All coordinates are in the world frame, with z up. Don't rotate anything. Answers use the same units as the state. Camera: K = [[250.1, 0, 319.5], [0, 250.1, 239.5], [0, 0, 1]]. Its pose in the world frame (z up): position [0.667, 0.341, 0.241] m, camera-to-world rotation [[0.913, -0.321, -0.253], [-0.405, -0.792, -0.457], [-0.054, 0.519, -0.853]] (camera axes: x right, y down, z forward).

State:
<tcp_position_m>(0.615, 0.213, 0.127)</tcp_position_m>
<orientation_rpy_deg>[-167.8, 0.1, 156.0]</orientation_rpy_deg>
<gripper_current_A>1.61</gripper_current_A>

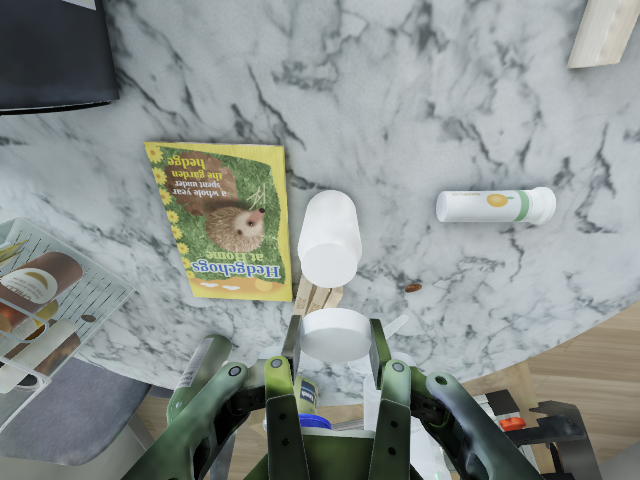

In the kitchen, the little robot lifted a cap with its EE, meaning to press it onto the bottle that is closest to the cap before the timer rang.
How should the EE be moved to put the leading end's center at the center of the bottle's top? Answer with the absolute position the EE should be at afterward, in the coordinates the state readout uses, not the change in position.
(0.620, 0.238, 0.093)
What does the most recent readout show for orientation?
[-167.8, 0.1, 156.0]
